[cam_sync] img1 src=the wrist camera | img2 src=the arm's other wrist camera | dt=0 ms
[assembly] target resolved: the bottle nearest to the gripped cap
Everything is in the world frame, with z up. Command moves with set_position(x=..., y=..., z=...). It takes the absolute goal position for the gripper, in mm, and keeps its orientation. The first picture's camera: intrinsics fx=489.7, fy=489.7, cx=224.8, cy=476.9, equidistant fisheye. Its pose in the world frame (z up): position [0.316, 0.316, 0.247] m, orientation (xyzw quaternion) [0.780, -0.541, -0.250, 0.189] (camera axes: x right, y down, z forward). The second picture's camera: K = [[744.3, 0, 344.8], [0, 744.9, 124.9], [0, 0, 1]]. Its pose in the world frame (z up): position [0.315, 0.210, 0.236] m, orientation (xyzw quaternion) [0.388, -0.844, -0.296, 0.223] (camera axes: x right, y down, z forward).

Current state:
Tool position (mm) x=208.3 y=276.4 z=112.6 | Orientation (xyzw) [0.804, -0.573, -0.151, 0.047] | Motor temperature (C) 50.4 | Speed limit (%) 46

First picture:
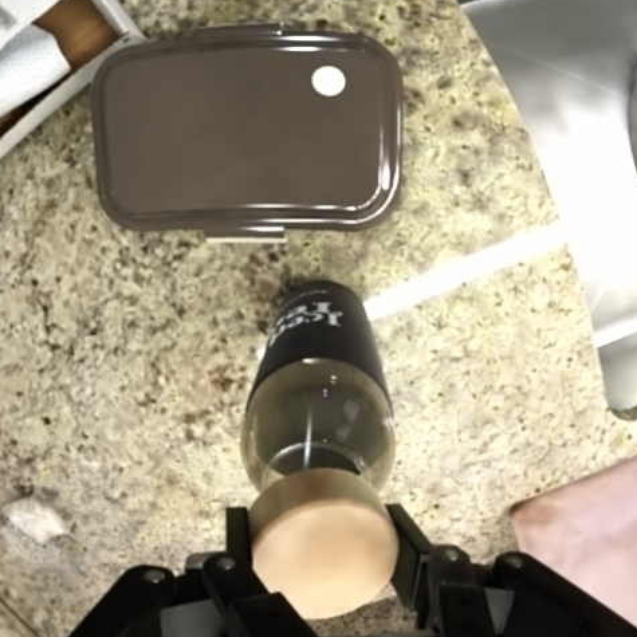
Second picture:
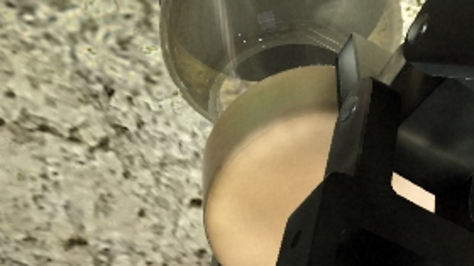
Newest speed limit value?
46%
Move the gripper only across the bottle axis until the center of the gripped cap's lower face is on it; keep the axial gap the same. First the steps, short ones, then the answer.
Now at x=208.3 y=276.4 z=112.6
Move by x=2.2 y=1.5 z=0.0
x: 208.3 + 2.2 = 210.5
y: 276.4 + 1.5 = 277.9
z: 112.6 + 0.0 = 112.6
Answer: set_position(x=210.5, y=277.9, z=112.6)
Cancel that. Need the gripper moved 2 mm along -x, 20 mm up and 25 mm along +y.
set_position(x=206.3, y=301.4, z=132.6)
